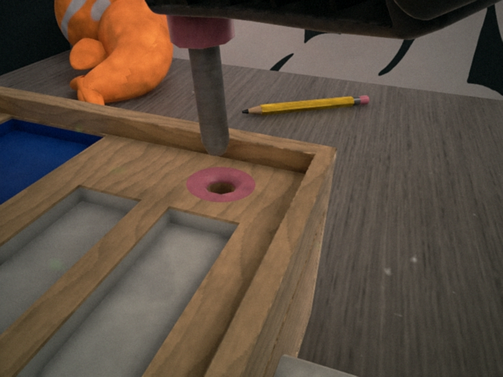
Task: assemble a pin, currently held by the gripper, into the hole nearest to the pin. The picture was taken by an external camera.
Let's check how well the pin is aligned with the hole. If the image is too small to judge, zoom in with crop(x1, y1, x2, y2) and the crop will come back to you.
crop(140, 50, 400, 310)
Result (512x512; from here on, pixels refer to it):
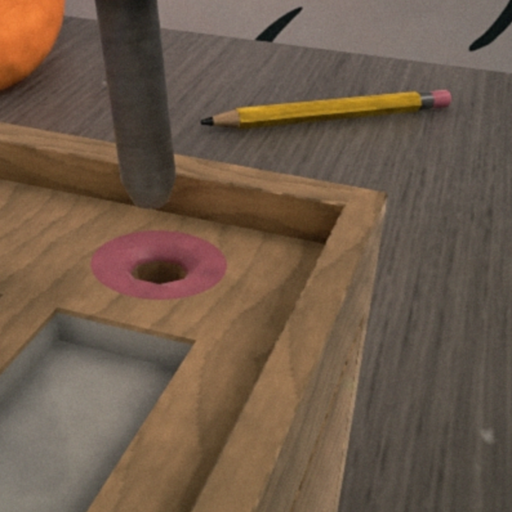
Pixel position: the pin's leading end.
[151, 202]
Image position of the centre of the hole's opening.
[159, 262]
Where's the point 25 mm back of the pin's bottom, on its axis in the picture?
[130, 35]
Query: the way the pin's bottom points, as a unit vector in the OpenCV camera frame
[0.07, 0.84, 0.54]
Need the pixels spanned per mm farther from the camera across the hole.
3.1
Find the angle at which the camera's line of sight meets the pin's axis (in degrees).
62 degrees
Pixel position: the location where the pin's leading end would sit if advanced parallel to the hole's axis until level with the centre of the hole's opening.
[151, 286]
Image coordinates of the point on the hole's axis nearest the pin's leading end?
[160, 180]
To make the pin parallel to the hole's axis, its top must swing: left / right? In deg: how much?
right, 7 degrees
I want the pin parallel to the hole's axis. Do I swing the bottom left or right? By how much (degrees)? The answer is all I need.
left, 7 degrees
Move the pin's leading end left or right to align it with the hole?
right
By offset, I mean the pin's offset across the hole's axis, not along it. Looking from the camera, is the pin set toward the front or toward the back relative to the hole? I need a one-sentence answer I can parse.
It is set toward the front.
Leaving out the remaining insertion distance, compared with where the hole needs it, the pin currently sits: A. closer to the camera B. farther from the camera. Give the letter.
A
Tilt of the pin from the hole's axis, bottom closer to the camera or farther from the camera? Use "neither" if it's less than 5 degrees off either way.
neither
